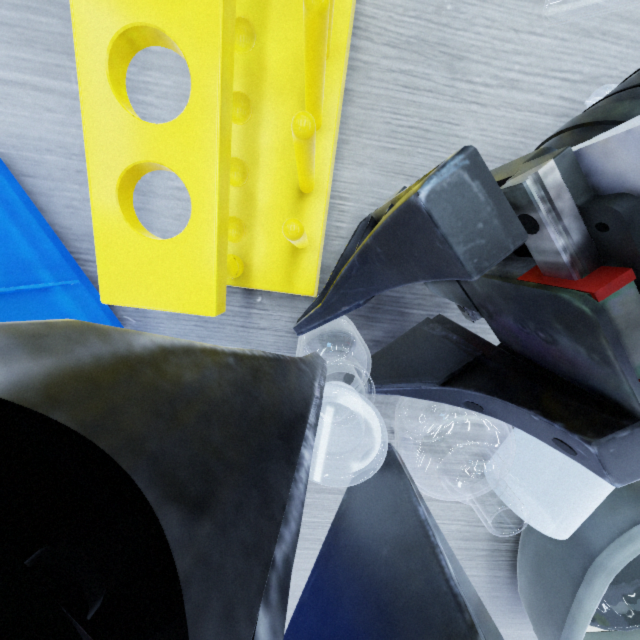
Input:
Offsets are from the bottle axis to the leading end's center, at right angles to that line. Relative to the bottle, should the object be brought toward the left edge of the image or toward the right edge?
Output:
It should be brought toward the right edge.
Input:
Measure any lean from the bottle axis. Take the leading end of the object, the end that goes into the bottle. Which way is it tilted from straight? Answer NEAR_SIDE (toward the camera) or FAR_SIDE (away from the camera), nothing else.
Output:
FAR_SIDE
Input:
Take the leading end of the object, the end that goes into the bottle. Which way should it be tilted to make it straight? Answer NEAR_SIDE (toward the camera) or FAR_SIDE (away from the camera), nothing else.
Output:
NEAR_SIDE
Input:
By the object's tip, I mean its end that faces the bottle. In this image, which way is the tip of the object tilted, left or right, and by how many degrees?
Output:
Right, 12 degrees
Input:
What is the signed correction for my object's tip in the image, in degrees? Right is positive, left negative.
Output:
-12°
